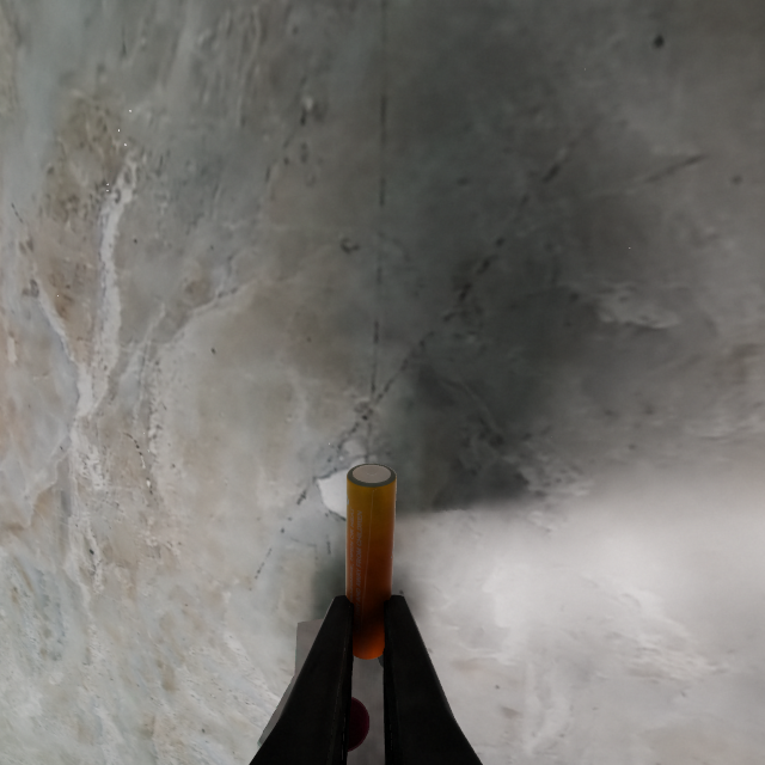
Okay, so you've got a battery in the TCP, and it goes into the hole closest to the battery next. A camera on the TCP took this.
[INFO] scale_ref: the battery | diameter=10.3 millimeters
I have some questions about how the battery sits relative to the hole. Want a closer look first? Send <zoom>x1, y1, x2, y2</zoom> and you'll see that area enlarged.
<zoom>250, 465, 550, 765</zoom>
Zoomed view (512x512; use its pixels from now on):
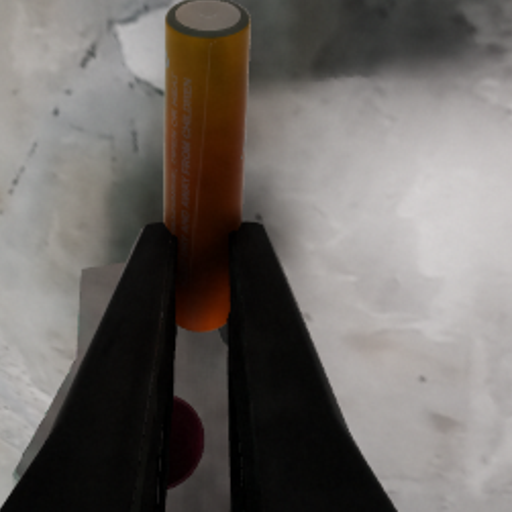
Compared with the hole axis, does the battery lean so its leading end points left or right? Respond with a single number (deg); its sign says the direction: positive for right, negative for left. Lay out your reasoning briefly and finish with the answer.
Leading end at [200, 307]
30 mm back along its center line: [205, 116]
If it were straight, that would be at [206, 117]
The difference has a component of 1.2 px left
At about 8.01 px/mm, that's 1.2 / 8.01 = 0.1 mm
Its rear end leans asin(0.1 / 30) = 0° that way
Answer: 0
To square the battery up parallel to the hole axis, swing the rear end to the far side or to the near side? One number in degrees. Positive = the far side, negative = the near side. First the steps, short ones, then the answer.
Leading end at [200, 307]
30 mm back along its center line: [205, 116]
If it were straight, that would be at [206, 117]
The difference has a component of 1.4 px to the far side
At about 5.01 px/mm, that's 1.4 / 5.01 = 0.3 mm
Its rear end leans asin(0.3 / 30) = 1° that way, so its leading end points to the near side
Answer: -1
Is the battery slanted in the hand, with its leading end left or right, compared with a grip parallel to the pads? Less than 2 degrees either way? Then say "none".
none
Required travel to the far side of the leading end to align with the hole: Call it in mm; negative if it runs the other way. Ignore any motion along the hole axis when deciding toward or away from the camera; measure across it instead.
-3.3
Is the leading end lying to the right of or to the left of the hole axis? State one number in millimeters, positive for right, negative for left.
+5.3
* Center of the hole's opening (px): [159, 439]
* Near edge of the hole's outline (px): [156, 487]
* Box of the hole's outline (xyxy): [116, 397, 201, 487]
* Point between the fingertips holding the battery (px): [202, 274]
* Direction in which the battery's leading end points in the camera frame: [-0.03, 0.96, 0.27]
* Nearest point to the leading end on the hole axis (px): [160, 329]
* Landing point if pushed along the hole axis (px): [197, 414]
